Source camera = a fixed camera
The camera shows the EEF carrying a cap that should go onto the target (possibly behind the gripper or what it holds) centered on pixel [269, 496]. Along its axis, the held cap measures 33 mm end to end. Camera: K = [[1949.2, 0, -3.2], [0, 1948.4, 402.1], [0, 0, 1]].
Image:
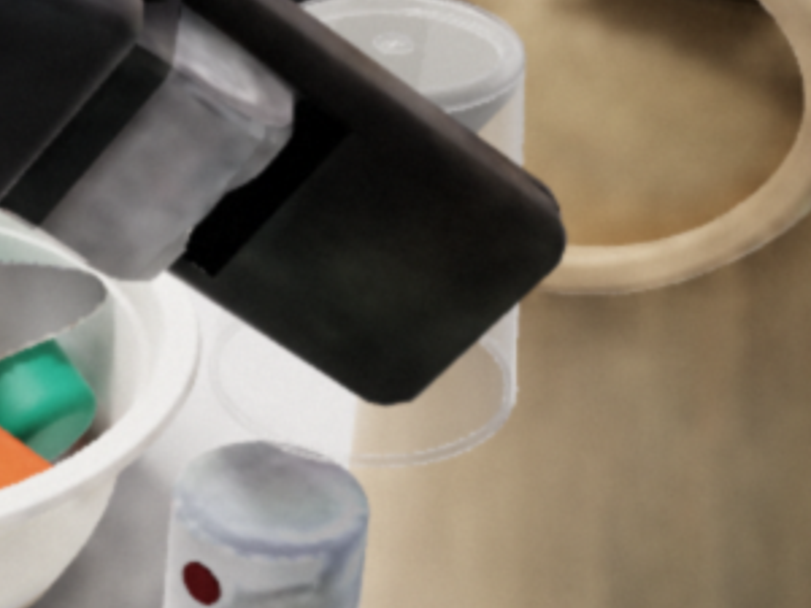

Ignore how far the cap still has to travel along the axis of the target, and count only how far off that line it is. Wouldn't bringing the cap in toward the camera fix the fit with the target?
Yes
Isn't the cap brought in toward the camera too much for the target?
No
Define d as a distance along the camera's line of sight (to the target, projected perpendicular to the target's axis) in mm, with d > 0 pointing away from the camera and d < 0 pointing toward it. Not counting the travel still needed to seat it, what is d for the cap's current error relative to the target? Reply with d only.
11
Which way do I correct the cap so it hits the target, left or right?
left
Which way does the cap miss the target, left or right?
right
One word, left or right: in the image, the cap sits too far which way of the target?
right
